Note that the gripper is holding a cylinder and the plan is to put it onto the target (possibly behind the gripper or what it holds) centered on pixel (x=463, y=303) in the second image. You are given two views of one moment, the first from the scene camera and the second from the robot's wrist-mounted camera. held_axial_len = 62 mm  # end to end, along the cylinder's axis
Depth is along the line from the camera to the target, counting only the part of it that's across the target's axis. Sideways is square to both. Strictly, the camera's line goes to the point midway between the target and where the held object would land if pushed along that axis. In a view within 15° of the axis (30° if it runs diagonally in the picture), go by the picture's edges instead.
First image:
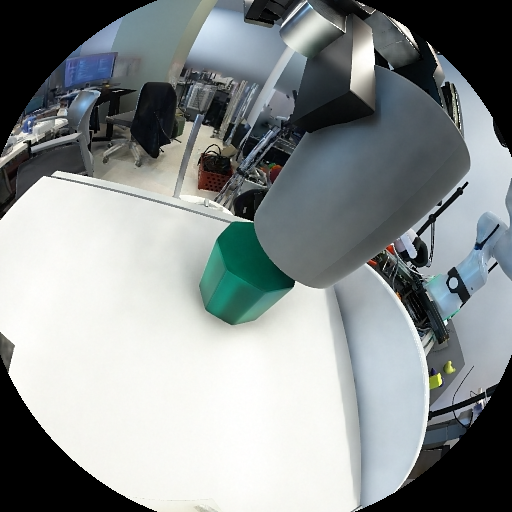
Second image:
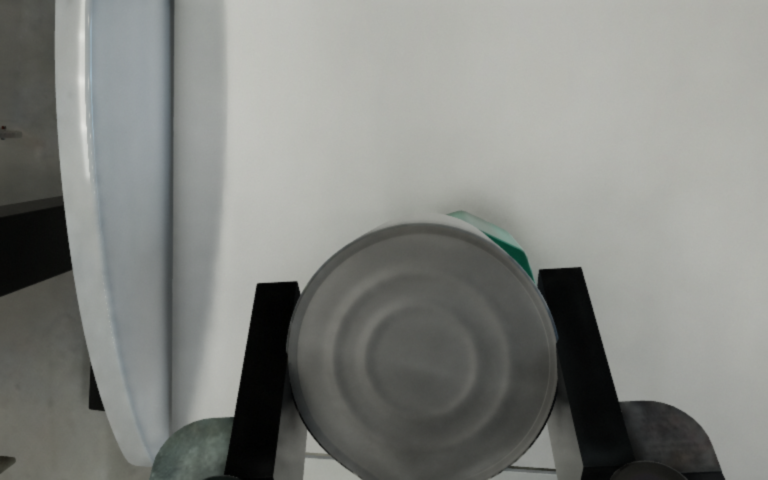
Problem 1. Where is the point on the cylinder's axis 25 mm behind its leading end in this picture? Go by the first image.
(343, 196)

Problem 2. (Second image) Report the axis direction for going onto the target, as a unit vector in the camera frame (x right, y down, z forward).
[0.06, -0.14, 0.99]

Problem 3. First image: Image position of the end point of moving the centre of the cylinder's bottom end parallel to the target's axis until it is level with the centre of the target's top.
(282, 262)

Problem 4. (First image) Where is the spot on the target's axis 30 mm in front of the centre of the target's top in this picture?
(299, 197)

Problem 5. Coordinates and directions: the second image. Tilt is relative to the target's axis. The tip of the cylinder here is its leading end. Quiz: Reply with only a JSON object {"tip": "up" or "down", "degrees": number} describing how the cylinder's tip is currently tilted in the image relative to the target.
{"tip": "down", "degrees": 4}

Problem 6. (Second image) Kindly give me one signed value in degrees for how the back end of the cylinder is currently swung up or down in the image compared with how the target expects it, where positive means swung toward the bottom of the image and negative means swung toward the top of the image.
-4°

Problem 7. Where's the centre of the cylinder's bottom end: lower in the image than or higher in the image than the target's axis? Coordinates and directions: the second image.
Higher

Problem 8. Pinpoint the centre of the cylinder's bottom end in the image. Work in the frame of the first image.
(301, 240)

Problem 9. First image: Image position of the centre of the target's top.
(262, 251)

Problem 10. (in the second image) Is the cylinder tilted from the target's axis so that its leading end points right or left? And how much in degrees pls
1° right

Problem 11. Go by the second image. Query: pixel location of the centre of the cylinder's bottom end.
(426, 301)

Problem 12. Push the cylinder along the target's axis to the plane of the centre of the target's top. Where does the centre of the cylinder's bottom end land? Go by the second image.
(426, 288)

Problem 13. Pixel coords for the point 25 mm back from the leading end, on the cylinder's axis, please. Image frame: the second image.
(424, 320)
